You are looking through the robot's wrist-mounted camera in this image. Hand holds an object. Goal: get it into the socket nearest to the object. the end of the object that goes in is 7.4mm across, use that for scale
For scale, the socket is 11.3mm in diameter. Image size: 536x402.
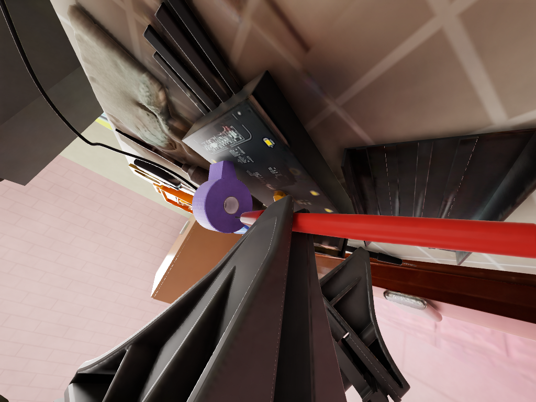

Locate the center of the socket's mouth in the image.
[231, 205]
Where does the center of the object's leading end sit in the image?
[234, 217]
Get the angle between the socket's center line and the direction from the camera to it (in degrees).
33
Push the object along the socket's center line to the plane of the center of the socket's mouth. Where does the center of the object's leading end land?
[233, 217]
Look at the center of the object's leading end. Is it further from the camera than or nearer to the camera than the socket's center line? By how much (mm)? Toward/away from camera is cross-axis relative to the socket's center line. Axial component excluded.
2.3 mm further
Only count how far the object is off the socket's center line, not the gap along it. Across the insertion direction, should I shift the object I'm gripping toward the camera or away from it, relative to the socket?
I should shift it toward the camera.
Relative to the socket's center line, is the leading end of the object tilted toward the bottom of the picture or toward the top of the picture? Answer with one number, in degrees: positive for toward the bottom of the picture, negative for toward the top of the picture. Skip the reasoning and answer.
+1
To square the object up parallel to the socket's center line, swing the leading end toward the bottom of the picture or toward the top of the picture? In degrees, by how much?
1° up
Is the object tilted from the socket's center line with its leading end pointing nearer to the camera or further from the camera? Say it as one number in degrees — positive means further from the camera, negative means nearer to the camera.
+8
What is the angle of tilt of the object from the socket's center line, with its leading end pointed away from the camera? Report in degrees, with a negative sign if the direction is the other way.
+8
